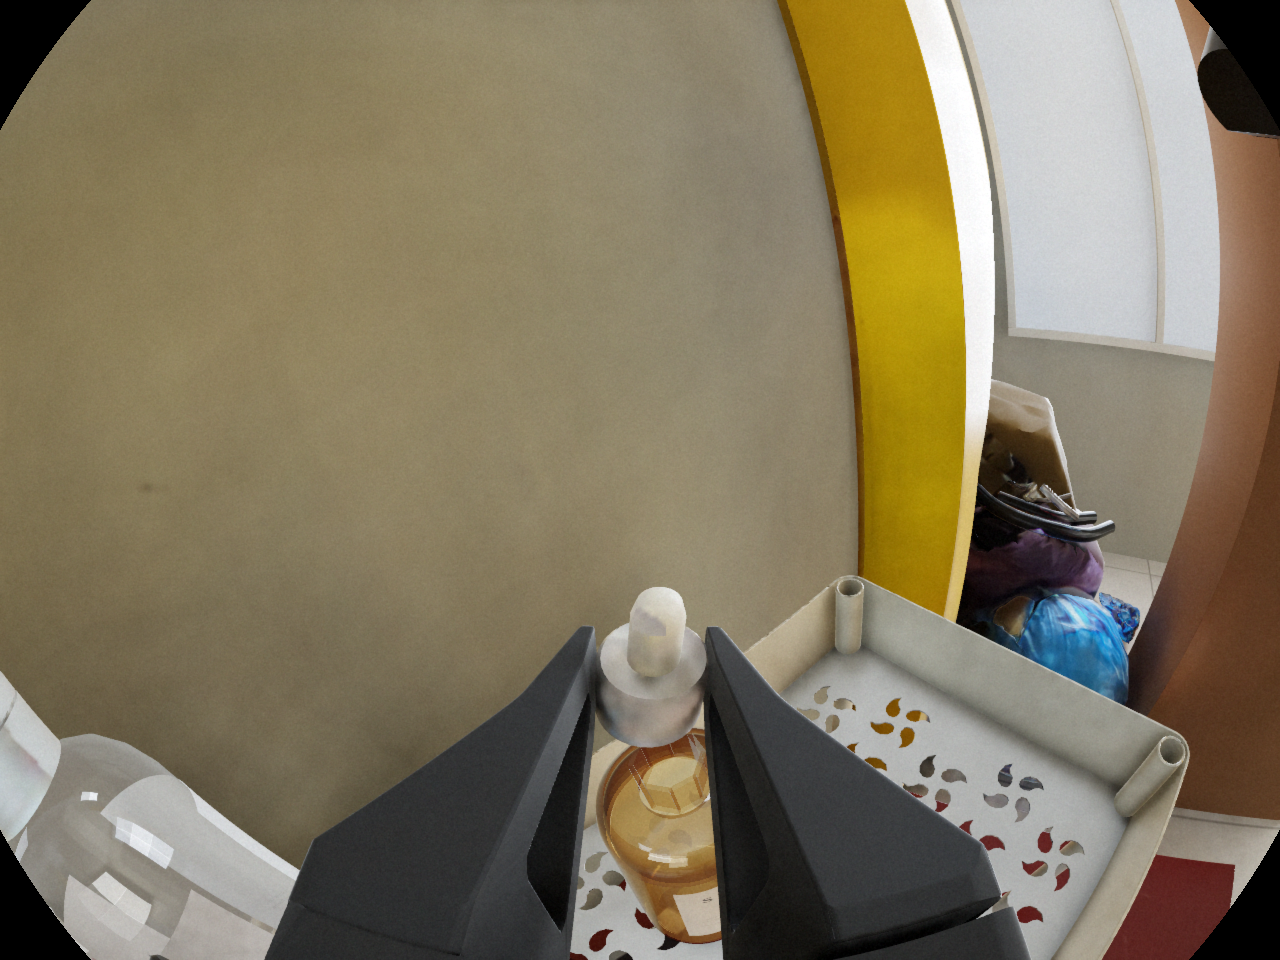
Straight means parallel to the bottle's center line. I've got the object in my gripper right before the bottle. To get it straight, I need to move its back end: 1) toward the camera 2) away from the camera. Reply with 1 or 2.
2
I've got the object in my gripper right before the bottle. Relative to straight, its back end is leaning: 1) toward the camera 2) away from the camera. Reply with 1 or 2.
1
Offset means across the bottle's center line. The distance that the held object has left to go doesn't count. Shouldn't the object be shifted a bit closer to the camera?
Yes
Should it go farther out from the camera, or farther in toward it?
Farther in toward the camera, 4.0 mm.
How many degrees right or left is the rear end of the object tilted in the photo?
10° right.
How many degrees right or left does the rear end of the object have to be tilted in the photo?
10° left.
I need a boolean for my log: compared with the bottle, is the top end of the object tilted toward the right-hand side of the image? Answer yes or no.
yes
